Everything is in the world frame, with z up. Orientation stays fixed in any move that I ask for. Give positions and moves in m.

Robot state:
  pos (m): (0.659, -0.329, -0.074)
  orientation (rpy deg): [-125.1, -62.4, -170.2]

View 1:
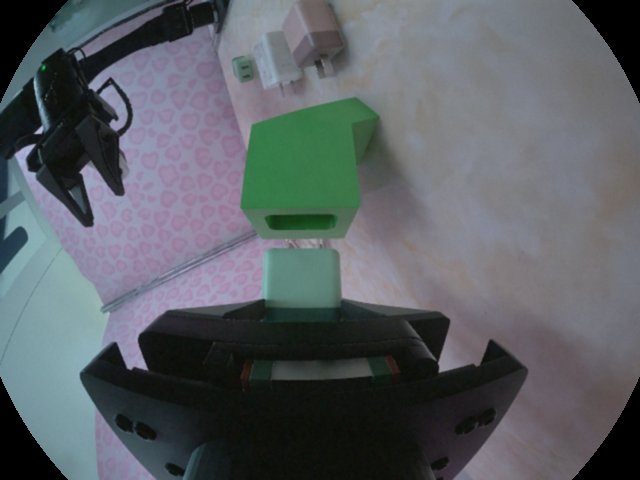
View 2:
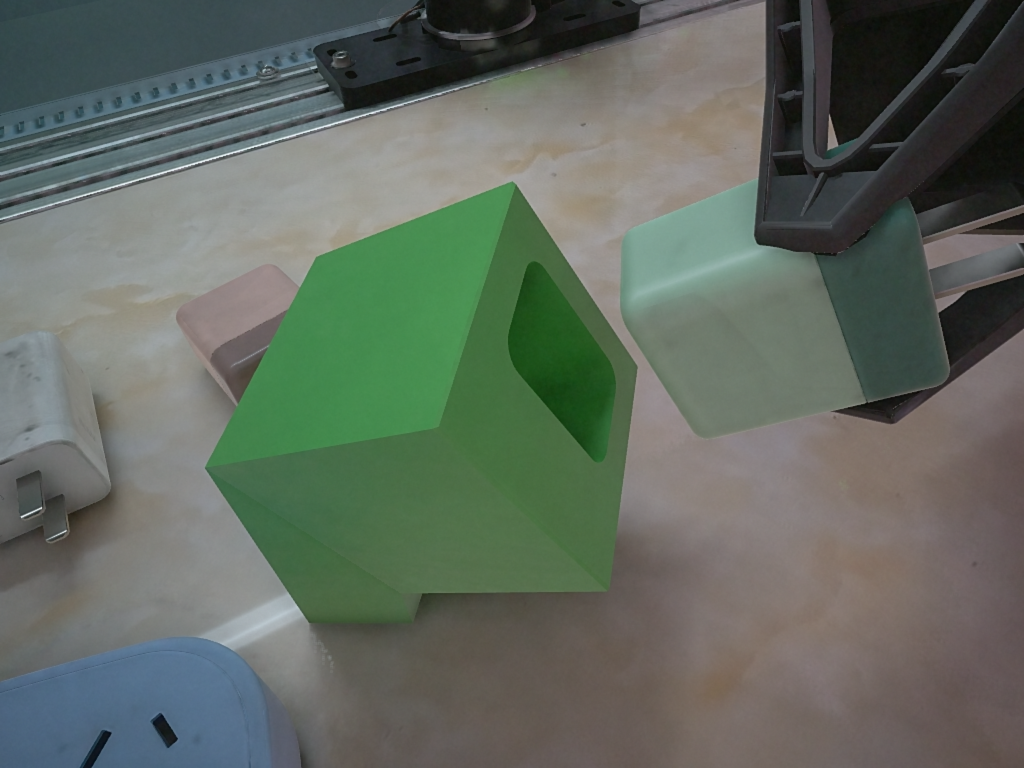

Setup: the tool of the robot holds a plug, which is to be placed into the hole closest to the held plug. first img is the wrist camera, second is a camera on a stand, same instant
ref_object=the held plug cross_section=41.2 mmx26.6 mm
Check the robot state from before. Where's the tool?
(0.659, -0.329, -0.074)
